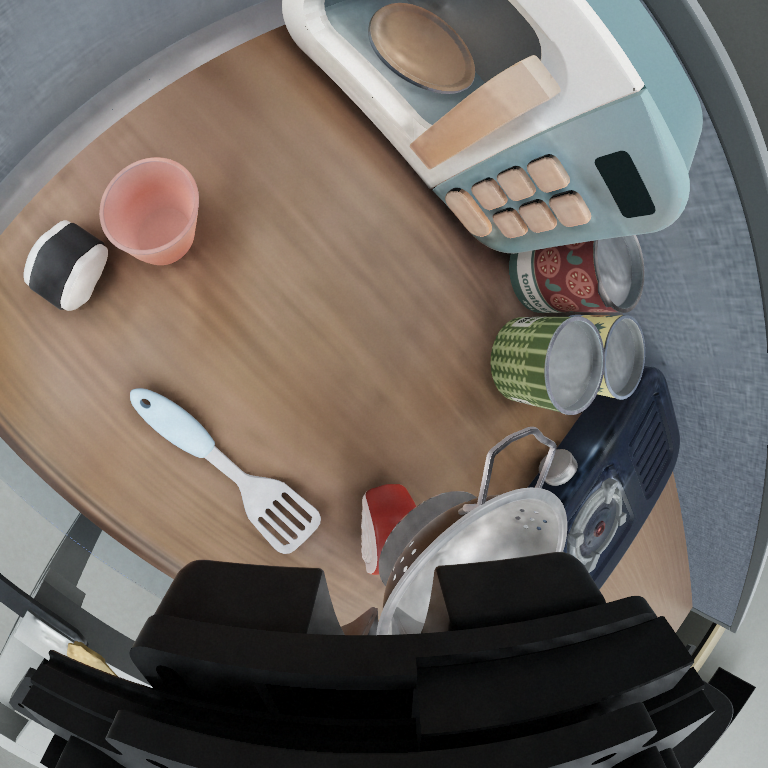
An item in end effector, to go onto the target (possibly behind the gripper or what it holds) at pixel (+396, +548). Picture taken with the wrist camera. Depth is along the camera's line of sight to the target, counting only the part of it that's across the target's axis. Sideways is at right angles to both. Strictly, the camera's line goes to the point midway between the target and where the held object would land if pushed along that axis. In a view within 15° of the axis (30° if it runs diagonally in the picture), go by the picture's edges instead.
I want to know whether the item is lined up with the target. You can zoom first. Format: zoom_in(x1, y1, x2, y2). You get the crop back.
zoom_in(290, 370, 540, 620)
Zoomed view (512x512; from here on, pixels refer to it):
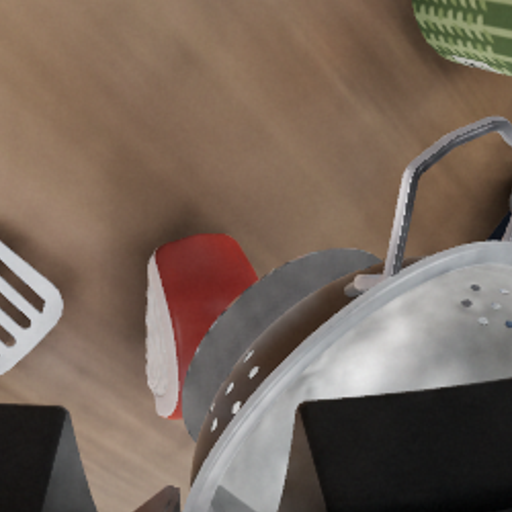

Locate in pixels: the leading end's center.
(297, 360)

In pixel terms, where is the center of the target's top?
(217, 364)

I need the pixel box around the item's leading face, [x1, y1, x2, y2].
[180, 246, 398, 459]

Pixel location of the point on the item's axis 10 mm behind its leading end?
(322, 384)

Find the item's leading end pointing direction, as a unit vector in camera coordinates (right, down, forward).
[-0.45, -0.24, 0.86]

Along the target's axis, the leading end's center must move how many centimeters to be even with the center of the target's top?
3.54 cm

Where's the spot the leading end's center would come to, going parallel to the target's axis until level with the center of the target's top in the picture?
(230, 296)

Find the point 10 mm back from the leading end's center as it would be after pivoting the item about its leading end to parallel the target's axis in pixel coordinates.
(320, 381)

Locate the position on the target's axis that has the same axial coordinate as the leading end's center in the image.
(279, 434)

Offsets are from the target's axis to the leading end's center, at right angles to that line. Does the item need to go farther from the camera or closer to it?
Farther from the camera, by 15.0 mm.

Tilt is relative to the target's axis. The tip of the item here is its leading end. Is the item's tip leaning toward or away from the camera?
It's leaning toward the camera.

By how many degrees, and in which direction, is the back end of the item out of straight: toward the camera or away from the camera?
7°, away from the camera

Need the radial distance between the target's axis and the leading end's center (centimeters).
2.15 cm

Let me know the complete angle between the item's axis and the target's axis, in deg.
7 deg
